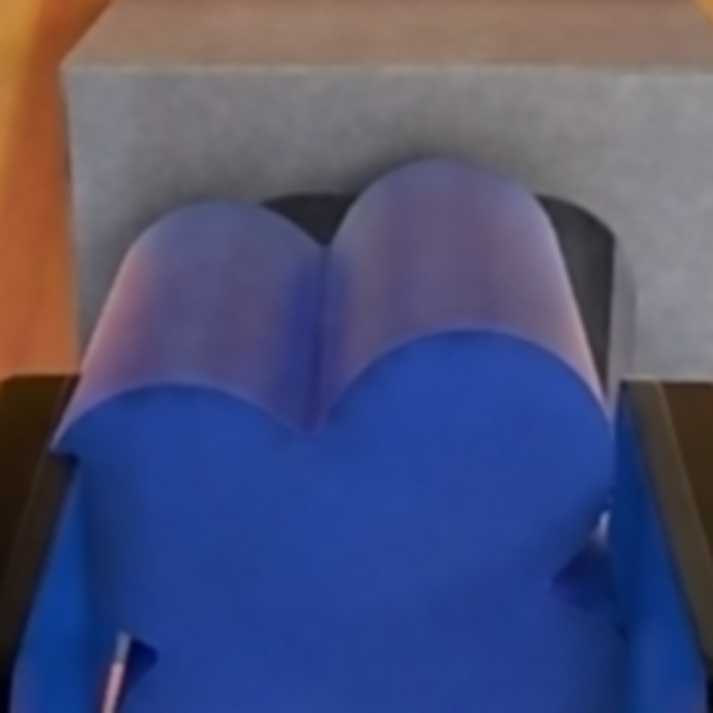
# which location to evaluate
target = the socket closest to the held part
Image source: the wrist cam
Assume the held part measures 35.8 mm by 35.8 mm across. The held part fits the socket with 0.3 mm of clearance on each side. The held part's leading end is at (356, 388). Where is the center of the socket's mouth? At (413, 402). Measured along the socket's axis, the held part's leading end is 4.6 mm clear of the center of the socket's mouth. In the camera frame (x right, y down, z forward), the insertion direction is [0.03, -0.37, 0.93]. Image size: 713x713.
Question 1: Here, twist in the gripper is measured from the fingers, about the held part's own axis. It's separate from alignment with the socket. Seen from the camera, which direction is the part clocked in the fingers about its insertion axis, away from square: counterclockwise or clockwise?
counterclockwise

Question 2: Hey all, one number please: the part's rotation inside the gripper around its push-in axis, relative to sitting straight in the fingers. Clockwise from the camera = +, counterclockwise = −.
-11°

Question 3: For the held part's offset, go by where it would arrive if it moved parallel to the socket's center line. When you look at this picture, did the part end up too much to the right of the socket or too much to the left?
left

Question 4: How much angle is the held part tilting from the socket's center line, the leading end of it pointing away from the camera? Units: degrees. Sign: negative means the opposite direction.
-1

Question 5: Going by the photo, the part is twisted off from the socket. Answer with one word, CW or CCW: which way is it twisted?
CCW

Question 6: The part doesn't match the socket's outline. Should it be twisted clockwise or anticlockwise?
clockwise

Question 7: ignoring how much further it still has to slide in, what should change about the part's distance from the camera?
make it farther

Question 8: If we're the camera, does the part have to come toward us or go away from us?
away from us

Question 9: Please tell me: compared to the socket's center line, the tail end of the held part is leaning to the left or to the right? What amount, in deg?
1° right

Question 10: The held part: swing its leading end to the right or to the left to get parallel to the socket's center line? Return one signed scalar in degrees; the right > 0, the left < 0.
1

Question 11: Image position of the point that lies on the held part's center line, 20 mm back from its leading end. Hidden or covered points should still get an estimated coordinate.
(354, 493)

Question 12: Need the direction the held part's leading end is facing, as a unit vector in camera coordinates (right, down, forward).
[0.02, -0.38, 0.92]

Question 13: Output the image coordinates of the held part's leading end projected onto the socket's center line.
(414, 423)

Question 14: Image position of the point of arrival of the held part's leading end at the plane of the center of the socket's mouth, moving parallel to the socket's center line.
(358, 368)
